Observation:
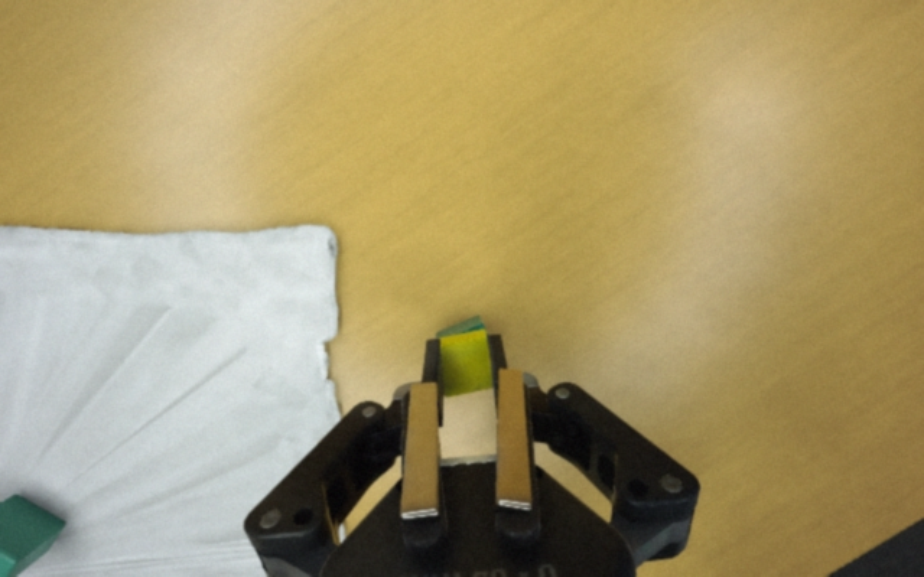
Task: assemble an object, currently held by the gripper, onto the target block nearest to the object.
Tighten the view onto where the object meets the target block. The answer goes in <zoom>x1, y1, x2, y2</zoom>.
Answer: <zoom>380, 260, 530, 410</zoom>
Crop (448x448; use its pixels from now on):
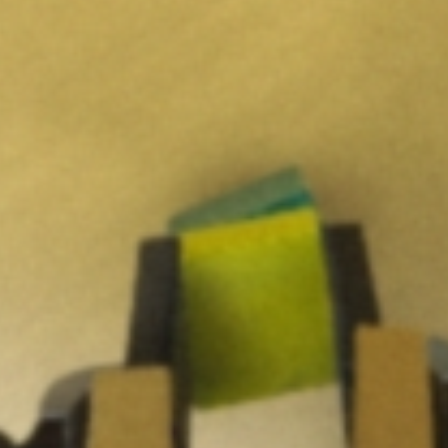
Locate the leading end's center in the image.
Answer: (255, 293)
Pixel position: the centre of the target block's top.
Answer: (264, 286)
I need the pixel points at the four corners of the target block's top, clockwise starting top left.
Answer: (162, 251), (308, 189), (364, 322), (220, 382)
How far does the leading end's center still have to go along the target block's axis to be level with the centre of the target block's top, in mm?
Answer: Can't tell exactly from this far: about 16 to 41 mm. A closer look would help.
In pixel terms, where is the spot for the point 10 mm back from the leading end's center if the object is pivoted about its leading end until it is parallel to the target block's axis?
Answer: (258, 310)
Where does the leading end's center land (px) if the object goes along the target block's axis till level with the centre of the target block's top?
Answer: (250, 263)
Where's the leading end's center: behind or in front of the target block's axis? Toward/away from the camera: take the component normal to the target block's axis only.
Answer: In front
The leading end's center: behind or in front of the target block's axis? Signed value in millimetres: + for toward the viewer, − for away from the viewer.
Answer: 4.9
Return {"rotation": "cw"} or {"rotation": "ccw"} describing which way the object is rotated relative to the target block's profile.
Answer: {"rotation": "cw"}
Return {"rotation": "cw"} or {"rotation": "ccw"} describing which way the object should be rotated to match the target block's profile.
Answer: {"rotation": "ccw"}
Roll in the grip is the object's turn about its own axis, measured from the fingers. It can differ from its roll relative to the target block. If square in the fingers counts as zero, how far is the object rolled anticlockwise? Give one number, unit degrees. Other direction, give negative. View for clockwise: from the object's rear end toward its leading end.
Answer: 6.2
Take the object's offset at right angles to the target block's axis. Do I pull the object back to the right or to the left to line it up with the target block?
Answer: right
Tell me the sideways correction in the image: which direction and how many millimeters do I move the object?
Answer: Right, 1.8 mm
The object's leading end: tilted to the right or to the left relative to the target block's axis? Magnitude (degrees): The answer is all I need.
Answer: Right, 2.0 degrees
